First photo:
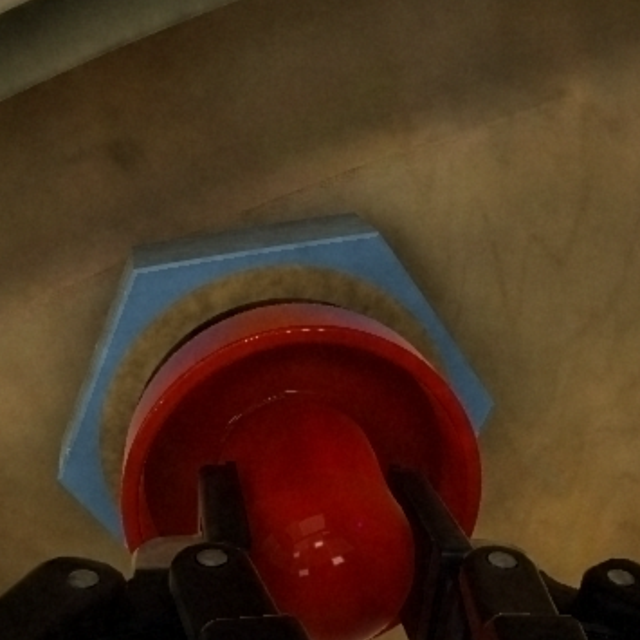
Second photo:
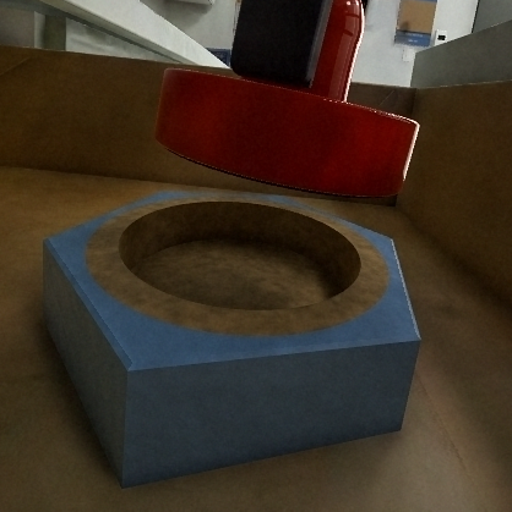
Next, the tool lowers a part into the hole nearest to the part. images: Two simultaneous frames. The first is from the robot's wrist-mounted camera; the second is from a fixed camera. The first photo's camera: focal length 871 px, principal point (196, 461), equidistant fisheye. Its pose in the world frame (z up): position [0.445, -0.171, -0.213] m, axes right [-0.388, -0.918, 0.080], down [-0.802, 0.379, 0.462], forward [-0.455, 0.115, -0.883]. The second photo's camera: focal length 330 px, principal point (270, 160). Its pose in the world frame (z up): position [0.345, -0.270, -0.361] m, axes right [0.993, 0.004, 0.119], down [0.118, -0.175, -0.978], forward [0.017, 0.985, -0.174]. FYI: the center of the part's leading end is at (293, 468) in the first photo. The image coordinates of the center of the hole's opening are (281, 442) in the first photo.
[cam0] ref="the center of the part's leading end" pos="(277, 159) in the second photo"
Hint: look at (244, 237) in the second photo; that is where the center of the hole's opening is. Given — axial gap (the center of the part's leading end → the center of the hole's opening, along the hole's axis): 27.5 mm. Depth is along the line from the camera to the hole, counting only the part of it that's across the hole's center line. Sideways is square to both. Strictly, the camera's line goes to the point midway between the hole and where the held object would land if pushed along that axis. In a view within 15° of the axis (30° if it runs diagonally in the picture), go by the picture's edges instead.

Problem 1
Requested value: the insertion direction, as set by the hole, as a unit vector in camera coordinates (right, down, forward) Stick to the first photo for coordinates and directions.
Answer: [-0.08, -0.46, 0.88]
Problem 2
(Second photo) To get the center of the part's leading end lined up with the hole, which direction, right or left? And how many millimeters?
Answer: left, 7.7 mm
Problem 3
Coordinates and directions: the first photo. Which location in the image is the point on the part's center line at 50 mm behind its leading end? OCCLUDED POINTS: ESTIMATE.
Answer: (332, 586)
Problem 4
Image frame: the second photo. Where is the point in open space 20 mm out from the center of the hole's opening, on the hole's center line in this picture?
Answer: (250, 179)
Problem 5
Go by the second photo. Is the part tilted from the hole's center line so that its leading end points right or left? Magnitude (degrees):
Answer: left, 5.3°
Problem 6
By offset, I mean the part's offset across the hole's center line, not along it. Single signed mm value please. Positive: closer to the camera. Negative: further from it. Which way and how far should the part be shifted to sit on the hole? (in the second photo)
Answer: -0.7
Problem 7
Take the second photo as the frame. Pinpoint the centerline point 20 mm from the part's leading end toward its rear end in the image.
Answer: (291, 96)
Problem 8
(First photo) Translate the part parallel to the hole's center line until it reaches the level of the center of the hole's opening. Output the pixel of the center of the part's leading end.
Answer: (273, 415)
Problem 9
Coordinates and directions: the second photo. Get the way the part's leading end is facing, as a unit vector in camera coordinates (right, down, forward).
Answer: [-0.21, 0.96, 0.16]
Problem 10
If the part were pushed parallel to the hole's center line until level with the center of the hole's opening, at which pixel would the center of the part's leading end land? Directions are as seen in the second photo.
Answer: (267, 241)
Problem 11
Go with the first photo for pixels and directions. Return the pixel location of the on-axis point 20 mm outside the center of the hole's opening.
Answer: (296, 480)
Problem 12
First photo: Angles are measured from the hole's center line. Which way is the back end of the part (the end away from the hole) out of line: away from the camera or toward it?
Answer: Toward it
